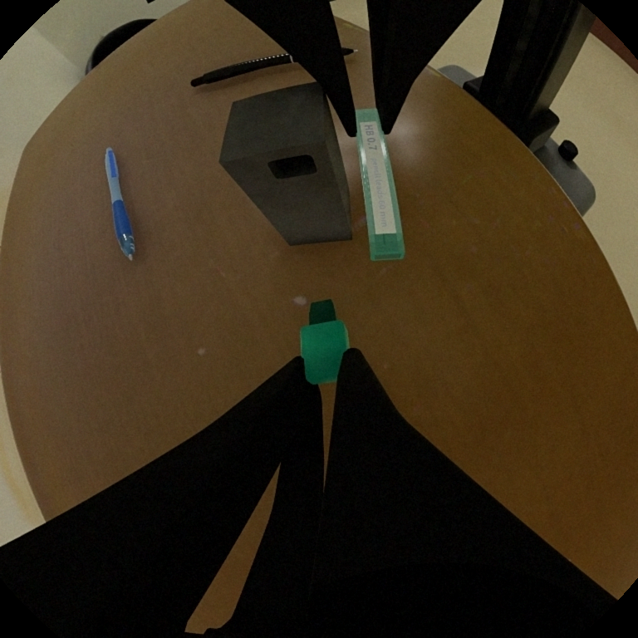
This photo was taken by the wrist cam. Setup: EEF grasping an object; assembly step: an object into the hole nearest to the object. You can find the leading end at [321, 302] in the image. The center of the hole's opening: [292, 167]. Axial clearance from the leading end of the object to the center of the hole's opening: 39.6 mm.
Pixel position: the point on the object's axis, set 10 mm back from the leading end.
[324, 340]
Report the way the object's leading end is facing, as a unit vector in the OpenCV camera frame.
[-0.07, -0.89, 0.44]
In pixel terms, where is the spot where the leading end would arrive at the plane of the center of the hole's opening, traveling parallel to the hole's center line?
[319, 171]
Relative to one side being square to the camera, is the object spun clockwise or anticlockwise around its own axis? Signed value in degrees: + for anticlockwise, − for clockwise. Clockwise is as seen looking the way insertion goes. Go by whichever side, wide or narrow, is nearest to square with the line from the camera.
+13
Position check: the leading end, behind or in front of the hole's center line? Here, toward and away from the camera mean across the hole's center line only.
Behind
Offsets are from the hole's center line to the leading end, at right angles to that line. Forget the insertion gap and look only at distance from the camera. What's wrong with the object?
Too far from the camera.
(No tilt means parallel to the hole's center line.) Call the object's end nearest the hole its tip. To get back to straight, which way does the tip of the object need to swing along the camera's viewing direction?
Toward the camera
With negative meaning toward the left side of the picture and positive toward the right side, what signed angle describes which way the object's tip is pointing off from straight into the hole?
-2°
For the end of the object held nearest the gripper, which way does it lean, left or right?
right
